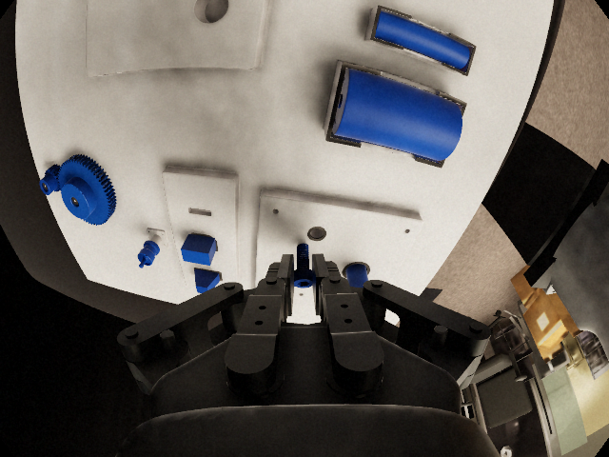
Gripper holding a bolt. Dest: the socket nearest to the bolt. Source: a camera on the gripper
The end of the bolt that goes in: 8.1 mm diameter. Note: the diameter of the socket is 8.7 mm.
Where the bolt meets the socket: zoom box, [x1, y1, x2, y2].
[270, 200, 370, 300]
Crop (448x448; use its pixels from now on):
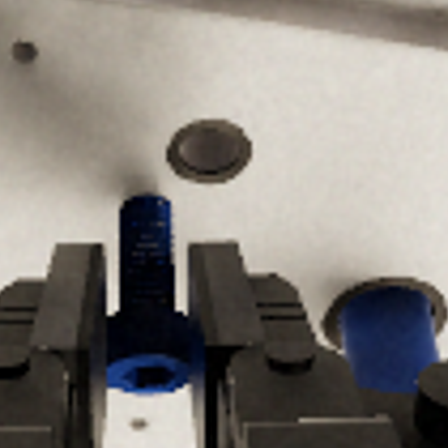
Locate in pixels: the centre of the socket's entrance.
(209, 152)
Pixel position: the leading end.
(145, 207)
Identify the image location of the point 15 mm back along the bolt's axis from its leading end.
(147, 293)
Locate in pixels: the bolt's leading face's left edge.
(118, 208)
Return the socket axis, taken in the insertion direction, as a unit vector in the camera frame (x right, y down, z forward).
[0.02, -0.63, 0.77]
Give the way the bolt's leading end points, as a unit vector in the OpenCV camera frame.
[-0.02, -0.78, 0.63]
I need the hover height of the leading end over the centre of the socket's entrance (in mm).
3
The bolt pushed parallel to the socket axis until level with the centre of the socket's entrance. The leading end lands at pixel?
(146, 192)
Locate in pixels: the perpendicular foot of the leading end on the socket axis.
(210, 167)
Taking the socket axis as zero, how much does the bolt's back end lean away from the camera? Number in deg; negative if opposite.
+12
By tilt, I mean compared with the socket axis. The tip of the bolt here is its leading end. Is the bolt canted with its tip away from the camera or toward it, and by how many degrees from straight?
Tip toward the camera, 12°
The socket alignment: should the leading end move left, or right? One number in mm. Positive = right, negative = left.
+10
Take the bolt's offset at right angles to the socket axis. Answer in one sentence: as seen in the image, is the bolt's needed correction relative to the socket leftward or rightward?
Its needed correction is rightward.
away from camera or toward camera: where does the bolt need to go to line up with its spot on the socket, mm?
toward camera, 8 mm
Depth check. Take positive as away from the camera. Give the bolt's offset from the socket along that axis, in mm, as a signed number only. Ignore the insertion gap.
+8
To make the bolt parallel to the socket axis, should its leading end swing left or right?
right
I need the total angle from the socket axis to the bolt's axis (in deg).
12
